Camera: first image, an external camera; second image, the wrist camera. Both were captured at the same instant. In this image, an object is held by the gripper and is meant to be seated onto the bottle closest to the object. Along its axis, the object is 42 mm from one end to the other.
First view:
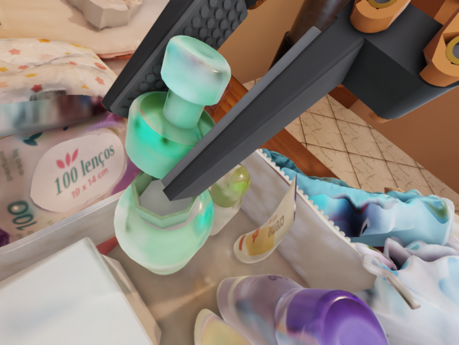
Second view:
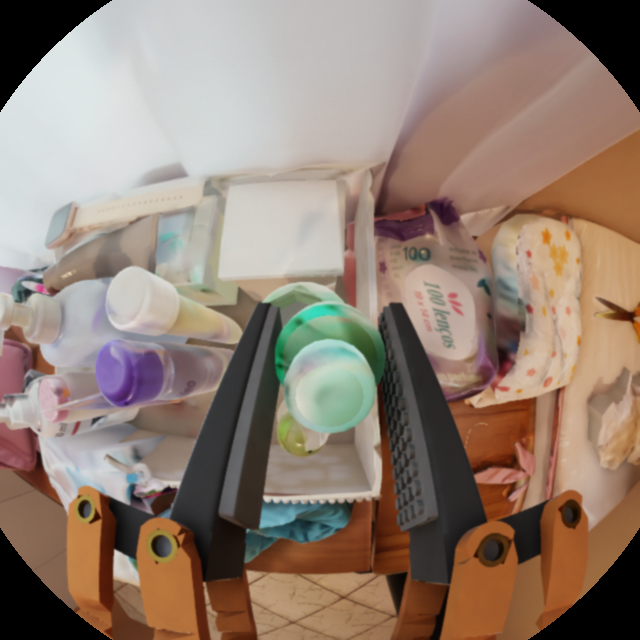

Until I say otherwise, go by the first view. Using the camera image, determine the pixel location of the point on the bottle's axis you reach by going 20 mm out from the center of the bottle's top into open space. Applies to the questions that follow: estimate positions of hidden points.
(165, 161)
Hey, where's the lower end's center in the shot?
(168, 149)
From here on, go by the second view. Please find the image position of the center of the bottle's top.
(296, 325)
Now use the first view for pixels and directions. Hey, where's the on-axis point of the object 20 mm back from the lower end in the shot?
(182, 113)
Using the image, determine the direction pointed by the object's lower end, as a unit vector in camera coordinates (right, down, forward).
[-0.46, 0.58, 0.67]
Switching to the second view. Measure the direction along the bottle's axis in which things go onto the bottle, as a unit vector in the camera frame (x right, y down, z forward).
[0.01, 0.14, 0.99]
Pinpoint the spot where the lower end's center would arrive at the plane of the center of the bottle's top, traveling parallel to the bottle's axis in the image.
(329, 348)
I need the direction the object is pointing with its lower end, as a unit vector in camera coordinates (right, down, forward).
[0.04, -0.13, 0.99]
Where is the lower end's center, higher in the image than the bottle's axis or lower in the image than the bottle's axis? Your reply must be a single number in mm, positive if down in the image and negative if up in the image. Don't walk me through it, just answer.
8.8
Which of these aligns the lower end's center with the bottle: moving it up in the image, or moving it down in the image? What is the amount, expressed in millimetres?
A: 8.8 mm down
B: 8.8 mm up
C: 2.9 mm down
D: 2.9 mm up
B
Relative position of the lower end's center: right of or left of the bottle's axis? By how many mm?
right, 12.6 mm
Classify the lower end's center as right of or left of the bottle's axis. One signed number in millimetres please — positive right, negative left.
12.6
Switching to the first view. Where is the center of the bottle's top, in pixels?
(166, 187)
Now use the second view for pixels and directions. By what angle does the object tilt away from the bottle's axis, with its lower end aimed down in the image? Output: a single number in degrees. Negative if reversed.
-15
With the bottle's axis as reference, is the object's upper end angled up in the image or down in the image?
down
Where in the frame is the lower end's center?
(329, 348)
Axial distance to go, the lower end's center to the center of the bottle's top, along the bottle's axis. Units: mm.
5.7 mm
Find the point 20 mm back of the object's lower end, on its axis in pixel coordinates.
(329, 365)
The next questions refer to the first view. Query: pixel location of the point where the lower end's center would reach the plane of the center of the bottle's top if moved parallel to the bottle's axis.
(168, 156)
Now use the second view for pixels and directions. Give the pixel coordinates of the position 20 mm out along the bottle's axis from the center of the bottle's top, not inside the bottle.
(289, 318)
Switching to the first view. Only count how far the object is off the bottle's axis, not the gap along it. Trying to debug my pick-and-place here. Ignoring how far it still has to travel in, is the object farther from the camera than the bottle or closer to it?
Farther
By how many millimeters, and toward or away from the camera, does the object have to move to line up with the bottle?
15.3 mm toward the camera.
